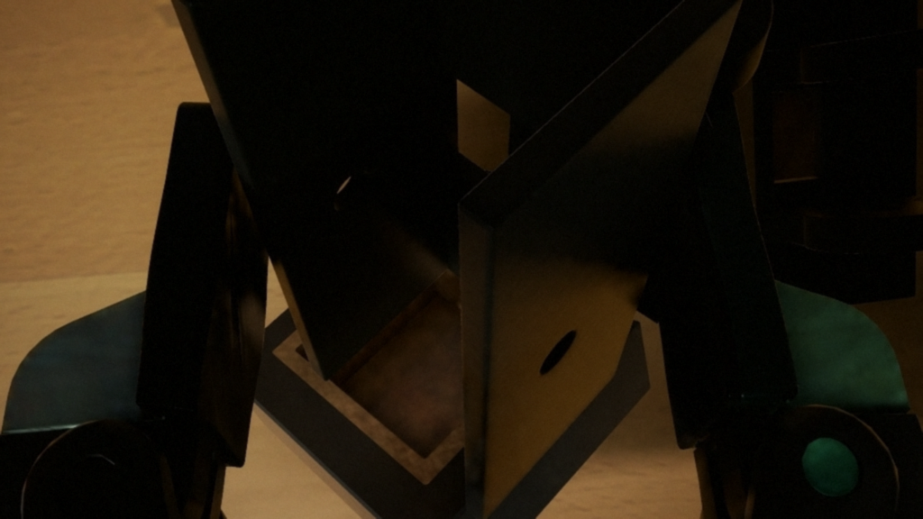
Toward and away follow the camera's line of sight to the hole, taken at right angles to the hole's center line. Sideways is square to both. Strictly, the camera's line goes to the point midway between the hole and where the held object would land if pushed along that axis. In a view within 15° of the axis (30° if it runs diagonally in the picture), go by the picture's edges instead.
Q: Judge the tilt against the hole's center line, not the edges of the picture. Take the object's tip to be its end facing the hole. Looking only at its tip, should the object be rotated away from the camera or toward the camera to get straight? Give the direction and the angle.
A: Toward the camera, 13.9°
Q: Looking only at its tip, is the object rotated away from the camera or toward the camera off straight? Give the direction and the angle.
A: Away from the camera, 13.9°
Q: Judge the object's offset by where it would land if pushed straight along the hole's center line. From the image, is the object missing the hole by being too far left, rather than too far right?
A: No
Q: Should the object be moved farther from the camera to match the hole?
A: Yes
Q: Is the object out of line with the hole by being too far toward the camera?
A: Yes
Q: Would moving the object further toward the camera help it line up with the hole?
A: No
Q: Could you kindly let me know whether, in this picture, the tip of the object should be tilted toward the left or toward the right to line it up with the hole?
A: The tip should be tilted toward the right.
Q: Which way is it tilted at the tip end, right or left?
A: left
